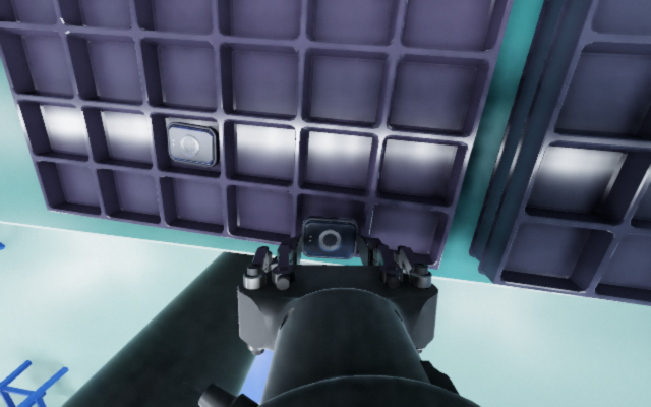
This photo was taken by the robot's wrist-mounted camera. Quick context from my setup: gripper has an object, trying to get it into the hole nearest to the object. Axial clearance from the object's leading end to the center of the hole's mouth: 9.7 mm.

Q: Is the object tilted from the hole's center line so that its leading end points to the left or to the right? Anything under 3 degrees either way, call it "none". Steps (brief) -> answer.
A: Leading end at [329, 236]
10 mm back along its center line: [329, 240]
If it were straight, that would be at [328, 241]
The difference has a component of 1.5 px to the right
At about 1.11 px/mm, that's 1.5 / 1.11 = 1.4 mm
Its rear end leans asin(1.4 / 10) = 8° that way, so its leading end points to the left
=> left

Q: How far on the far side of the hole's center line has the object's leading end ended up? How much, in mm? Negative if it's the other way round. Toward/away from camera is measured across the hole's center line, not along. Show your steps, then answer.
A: Leading end at [329, 236], hole at [329, 224]
Gap along the axis ≈ 9.7 mm
Pushed straight in, it lands at [330, 231]
Its miss has a component of 6.5 px further from the camera
Scale that way ≈ 0.93 px/mm
Offset = 6.5 / 0.93 = 7.0 mm
=> 7.0

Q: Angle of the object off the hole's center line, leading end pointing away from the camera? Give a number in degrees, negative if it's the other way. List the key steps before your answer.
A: Leading end at [329, 236]
10 mm back along its center line: [329, 240]
If it were straight, that would be at [328, 241]
The difference has a component of 1.4 px nearer to the camera
At about 0.98 px/mm, that's 1.4 / 0.98 = 1.4 mm
Its rear end leans asin(1.4 / 10) = 8° that way, so its leading end points further from the camera
=> 8

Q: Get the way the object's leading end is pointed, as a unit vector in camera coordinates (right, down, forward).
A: [-0.02, -0.22, 0.98]
